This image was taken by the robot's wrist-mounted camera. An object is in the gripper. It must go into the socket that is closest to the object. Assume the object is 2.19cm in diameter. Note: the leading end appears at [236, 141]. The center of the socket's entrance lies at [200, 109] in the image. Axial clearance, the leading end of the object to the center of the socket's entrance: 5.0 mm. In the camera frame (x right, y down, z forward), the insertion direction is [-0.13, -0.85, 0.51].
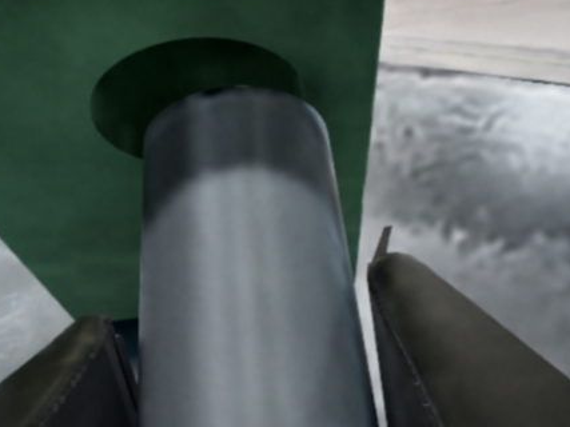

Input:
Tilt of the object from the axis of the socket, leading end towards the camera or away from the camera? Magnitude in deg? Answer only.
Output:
6 deg away
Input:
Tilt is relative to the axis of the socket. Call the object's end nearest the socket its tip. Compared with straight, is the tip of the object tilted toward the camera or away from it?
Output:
The tip is tilted 6° away from the camera.
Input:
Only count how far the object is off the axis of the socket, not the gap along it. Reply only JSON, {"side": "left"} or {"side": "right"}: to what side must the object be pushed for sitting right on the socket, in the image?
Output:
{"side": "left"}
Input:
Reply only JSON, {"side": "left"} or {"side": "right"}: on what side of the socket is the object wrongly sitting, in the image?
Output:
{"side": "right"}
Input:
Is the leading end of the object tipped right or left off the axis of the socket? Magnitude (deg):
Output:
2 deg right
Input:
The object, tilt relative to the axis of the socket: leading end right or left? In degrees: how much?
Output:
2 deg right
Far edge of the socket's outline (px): [207, 165]
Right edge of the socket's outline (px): [305, 99]
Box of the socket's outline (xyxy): [89, 37, 305, 165]
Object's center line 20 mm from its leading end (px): [247, 290]
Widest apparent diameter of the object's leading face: 183 px
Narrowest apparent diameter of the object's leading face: 116 px
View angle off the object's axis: 51 deg
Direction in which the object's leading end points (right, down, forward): [-0.10, -0.80, 0.60]
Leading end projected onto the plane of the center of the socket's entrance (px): [232, 107]
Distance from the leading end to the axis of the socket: 4 mm
